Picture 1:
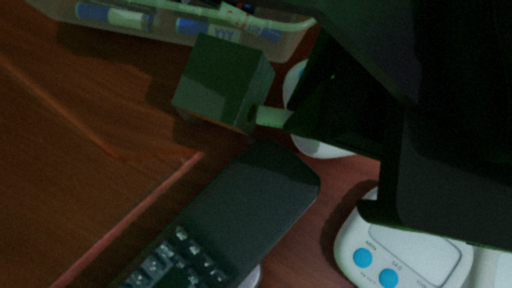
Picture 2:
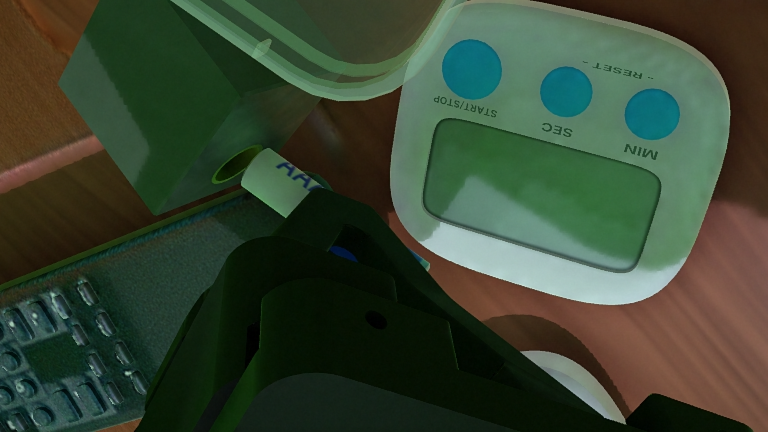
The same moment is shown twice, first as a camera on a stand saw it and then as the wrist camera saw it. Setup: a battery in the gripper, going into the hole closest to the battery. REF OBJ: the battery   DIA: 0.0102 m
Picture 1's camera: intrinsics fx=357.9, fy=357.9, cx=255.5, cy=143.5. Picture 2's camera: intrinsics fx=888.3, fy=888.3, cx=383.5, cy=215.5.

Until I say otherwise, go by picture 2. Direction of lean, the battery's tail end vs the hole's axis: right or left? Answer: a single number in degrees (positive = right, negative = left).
16.4

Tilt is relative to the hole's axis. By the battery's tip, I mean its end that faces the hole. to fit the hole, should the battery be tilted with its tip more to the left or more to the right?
right

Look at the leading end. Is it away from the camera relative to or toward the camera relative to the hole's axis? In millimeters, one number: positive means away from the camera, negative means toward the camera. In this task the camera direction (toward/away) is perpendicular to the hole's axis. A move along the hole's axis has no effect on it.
2

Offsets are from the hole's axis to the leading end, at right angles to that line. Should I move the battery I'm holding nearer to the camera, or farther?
I should move it nearer.
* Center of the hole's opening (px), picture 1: (251, 113)
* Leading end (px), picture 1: (256, 114)
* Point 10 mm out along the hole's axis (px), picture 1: (268, 119)
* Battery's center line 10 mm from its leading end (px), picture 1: (274, 117)
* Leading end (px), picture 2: (254, 165)
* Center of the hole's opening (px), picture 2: (237, 164)
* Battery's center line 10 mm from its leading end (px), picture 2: (290, 192)
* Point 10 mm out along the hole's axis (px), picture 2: (264, 199)
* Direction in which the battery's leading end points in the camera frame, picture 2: [-0.81, -0.58, 0.11]
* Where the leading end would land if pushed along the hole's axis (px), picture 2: (248, 158)
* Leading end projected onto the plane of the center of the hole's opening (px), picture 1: (253, 113)
